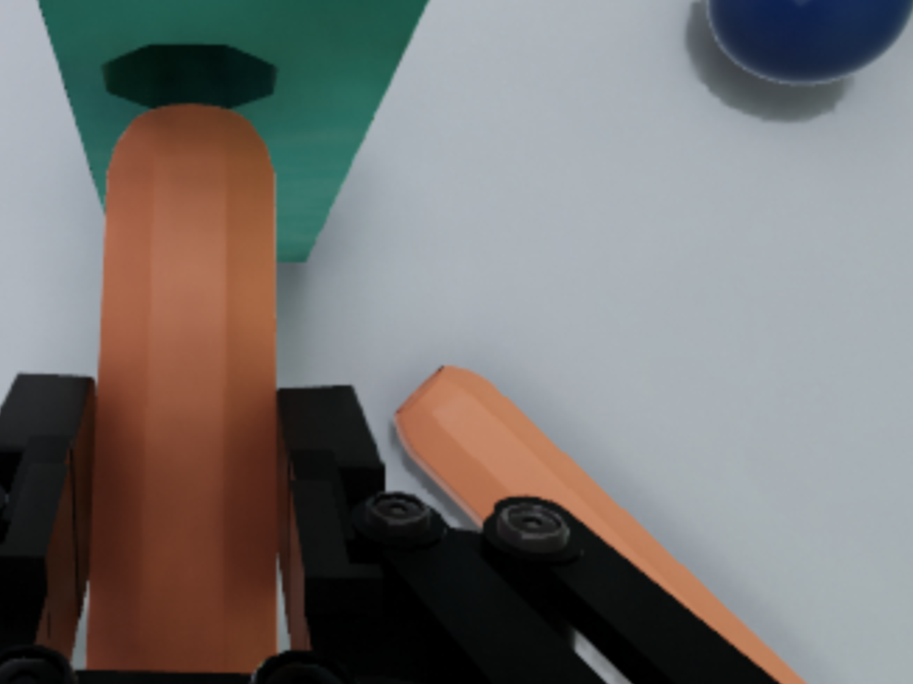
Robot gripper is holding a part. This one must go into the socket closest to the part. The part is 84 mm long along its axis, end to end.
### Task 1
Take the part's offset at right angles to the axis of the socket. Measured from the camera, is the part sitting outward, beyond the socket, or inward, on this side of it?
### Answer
Outward

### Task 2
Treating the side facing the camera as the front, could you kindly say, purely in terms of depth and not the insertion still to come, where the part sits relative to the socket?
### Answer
Behind it
